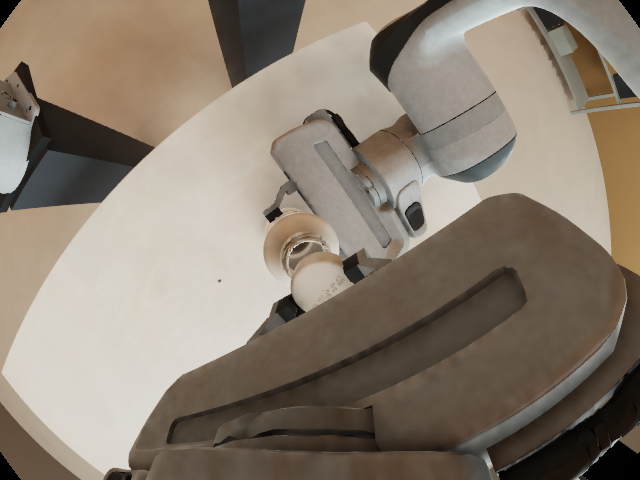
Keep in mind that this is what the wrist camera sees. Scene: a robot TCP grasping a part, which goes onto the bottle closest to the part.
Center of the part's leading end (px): (323, 280)
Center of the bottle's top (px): (309, 262)
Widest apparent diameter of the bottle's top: 46 px
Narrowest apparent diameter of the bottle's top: 44 px
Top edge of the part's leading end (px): (323, 251)
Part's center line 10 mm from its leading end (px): (322, 287)
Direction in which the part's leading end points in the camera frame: [0.07, -0.29, 0.95]
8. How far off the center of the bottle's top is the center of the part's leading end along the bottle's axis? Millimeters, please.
Unclear from this far: roughly 22 to 42 mm. A closer look would help.
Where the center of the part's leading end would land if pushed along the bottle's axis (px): (315, 268)
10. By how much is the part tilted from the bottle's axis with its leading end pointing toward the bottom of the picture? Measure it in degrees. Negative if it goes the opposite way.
-8
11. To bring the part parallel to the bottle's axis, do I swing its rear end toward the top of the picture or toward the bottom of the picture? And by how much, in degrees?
Up, 8 degrees
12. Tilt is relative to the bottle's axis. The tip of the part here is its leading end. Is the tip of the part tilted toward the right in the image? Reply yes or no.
yes
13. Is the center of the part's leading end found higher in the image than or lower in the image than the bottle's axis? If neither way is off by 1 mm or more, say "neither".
Lower
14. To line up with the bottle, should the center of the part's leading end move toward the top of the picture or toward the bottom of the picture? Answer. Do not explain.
Up
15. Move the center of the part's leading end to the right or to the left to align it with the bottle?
Left
